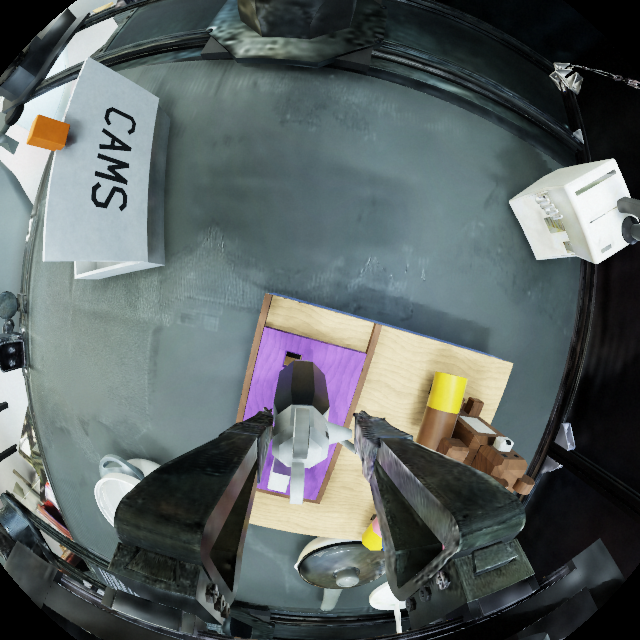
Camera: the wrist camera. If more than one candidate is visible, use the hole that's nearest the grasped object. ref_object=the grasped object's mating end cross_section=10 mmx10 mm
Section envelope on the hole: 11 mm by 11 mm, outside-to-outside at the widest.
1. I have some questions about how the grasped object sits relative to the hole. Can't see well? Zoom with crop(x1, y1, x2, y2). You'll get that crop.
crop(240, 320, 340, 420)
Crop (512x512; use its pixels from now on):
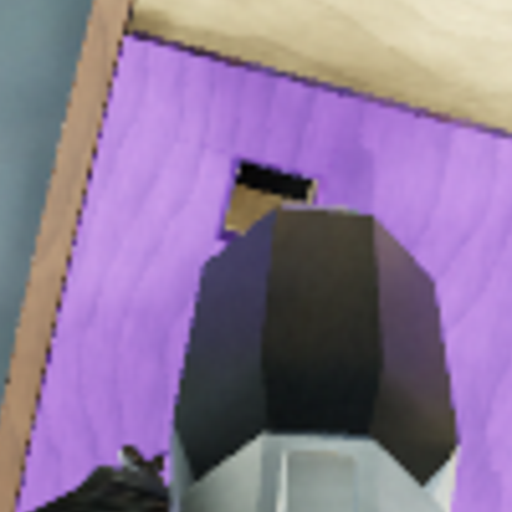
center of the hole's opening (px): (268, 210)
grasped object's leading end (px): (318, 229)
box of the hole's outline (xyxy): [215, 158, 321, 262]
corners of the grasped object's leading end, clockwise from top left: (289, 198), (352, 203), (347, 260), (284, 256)
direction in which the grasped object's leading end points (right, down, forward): [-0.05, -0.25, 0.97]
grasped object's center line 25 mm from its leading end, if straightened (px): (314, 289)
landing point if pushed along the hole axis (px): (319, 213)

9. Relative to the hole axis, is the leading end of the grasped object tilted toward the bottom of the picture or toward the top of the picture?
up

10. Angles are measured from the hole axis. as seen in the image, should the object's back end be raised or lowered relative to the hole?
it should be raised.

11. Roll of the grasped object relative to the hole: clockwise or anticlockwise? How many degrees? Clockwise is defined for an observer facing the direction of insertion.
11° anticlockwise

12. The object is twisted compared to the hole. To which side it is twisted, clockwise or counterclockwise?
Counterclockwise
